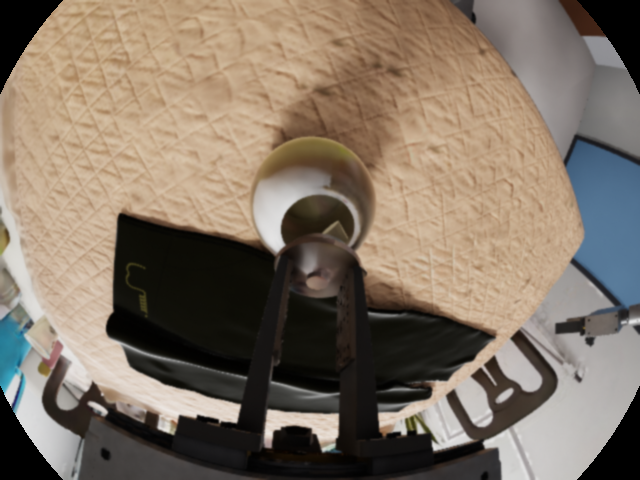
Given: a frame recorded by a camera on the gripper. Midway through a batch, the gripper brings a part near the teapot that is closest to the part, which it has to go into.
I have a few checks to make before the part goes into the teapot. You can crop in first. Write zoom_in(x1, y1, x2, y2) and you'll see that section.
zoom_in(240, 110, 430, 300)
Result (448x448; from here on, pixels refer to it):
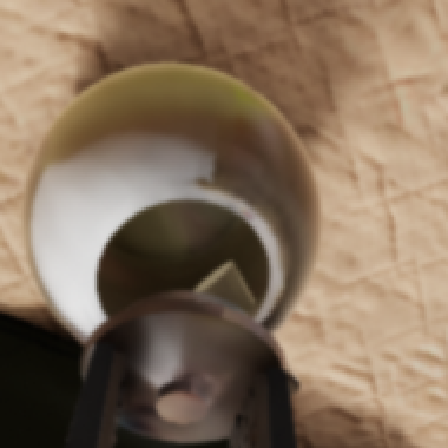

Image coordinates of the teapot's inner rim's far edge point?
(196, 353)

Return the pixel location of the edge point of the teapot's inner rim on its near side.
(169, 200)

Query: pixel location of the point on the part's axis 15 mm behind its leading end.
(182, 399)

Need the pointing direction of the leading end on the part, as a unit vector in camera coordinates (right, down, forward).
[0.04, -0.67, 0.74]

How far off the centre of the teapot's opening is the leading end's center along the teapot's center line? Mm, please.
4.6 mm

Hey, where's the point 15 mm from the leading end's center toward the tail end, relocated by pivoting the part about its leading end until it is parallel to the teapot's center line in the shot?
(192, 388)

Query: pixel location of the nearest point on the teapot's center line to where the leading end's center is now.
(186, 292)

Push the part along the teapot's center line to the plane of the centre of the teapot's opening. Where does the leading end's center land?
(183, 337)

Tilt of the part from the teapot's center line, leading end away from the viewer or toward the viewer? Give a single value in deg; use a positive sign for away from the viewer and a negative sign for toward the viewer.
-11

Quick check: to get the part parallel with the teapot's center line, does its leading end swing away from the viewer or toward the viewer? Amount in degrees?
Away, 11°

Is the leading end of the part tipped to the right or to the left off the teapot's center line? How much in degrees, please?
Right, 10°

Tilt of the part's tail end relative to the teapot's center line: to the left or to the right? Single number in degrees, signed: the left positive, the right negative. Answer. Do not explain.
10

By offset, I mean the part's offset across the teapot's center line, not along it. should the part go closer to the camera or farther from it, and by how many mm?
closer to the camera, 14.6 mm

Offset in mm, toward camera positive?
-14.6 mm

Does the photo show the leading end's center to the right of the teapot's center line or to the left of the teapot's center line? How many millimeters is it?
Left, 2.4 mm

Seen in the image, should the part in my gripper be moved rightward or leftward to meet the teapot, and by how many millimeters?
Rightward, 2.4 mm
